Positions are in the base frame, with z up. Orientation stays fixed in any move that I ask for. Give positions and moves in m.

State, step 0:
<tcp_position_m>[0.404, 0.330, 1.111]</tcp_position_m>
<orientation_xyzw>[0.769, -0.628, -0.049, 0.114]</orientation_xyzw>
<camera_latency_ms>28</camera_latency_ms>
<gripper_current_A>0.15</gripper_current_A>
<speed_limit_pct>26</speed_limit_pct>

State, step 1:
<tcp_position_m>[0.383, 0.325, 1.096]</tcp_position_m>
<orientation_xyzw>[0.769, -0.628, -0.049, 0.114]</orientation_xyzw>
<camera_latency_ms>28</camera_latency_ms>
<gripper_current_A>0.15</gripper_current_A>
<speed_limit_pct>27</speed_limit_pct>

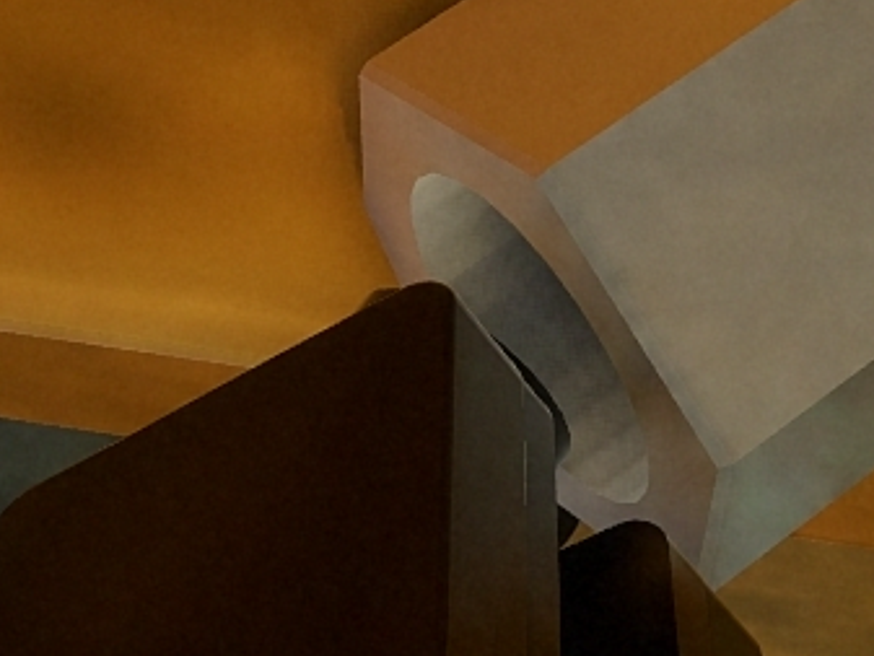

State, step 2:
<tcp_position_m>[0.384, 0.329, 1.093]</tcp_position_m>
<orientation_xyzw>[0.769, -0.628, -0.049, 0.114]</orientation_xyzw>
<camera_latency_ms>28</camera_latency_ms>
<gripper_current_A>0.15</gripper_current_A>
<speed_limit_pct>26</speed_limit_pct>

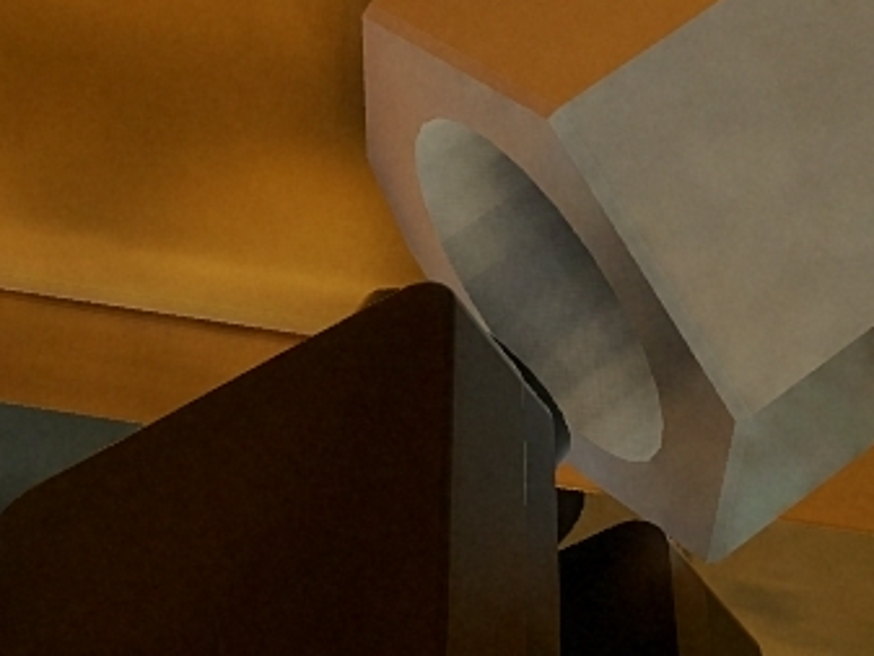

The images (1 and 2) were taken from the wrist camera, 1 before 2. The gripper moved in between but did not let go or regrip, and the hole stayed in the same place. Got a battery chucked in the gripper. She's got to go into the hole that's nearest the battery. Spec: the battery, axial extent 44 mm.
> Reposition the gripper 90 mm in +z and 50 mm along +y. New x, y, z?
[0.384, 0.379, 1.183]

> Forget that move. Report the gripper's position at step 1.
[0.383, 0.325, 1.096]
